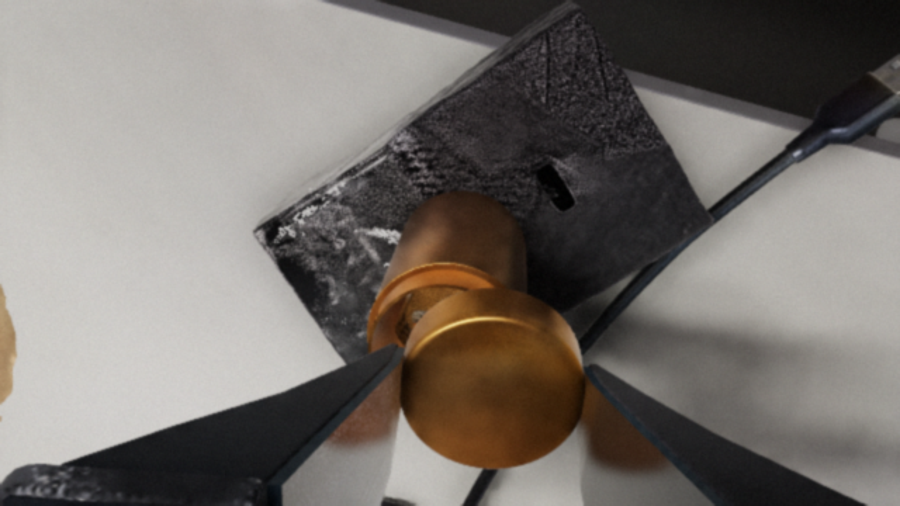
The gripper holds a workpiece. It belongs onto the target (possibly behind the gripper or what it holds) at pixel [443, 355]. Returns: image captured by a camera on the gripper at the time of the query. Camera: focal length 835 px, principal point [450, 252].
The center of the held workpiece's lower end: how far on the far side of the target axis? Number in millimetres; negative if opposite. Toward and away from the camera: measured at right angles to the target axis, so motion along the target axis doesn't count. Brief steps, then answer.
Leading end at [492, 365], target at [443, 355]
Gap along the axis ≈ 7.1 mm
Pushed straight on, it lands at [493, 348]
Its miss has a component of 12.9 px closer to the camera
Scale that way ≈ 4.53 px/mm
Offset = 12.9 / 4.53 = 2.8 mm
So: -2.8
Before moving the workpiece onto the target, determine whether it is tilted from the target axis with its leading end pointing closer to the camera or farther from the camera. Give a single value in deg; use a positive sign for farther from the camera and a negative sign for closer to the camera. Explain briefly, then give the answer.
Leading end at [492, 365]
10 mm back along its center line: [491, 396]
If it were straight, that would be at [490, 392]
The difference has a component of 3.8 px farther from the camera
At about 4.93 px/mm, that's 3.8 / 4.93 = 0.8 mm
Its back end leans asin(0.8 / 10) = 5° that way, so its leading end points closer to the camera
So: -5
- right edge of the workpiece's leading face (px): [580, 375]
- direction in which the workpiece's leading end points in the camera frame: [0.06, -0.43, 0.90]
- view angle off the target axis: 28°
